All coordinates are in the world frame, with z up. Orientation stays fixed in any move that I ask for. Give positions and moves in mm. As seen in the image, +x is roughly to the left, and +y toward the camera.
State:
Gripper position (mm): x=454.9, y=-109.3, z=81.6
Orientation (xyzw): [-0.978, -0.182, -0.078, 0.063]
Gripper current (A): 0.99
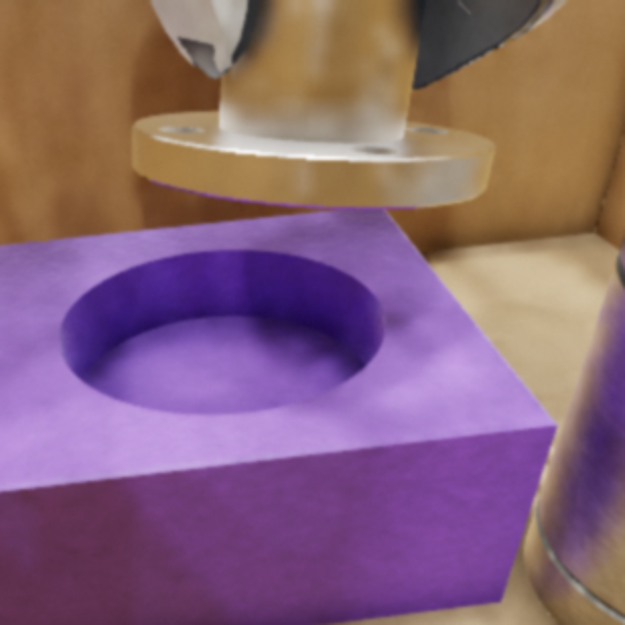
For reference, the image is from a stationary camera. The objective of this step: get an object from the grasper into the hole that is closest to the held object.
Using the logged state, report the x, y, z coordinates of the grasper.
x=454.9, y=-109.3, z=81.6

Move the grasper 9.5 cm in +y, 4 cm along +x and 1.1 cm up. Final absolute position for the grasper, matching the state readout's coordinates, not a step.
x=494.9, y=-14.3, z=92.6

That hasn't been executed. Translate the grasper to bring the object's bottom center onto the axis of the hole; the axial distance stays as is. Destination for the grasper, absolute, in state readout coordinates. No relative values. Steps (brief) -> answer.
Now at x=454.9, y=-109.3, z=81.6
Move by x=14.5, y=-2.7, z=0.0
x: 454.9 + 14.5 = 469.4
y: -109.3 - 2.7 = -112.0
z: 81.6 + 0.0 = 81.6
Answer: x=469.4, y=-112.0, z=81.6
